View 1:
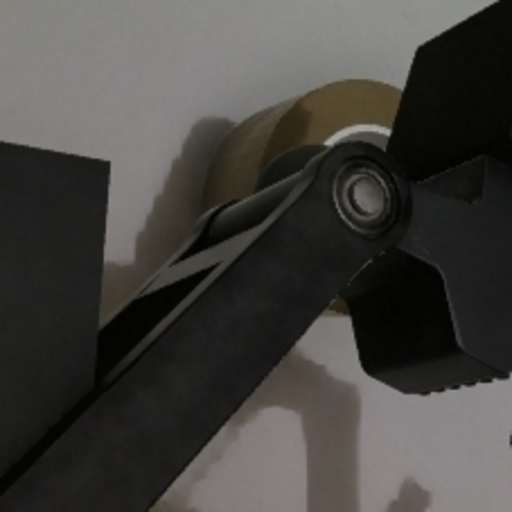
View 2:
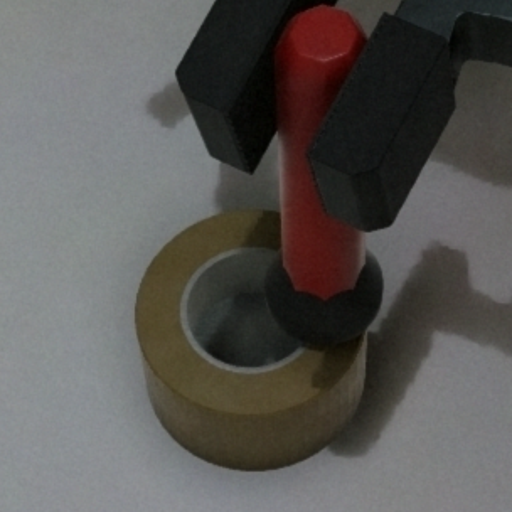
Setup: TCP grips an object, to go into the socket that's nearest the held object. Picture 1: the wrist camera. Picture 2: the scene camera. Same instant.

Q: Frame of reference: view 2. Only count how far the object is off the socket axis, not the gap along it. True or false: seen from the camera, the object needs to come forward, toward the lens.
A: True

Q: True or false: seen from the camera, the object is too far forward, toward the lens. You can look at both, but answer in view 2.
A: False

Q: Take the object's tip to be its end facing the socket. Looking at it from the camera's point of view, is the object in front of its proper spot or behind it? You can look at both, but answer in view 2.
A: behind

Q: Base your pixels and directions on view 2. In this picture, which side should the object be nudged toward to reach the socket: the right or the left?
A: It should be nudged toward the left.

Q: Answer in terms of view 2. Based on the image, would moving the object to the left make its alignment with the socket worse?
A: No
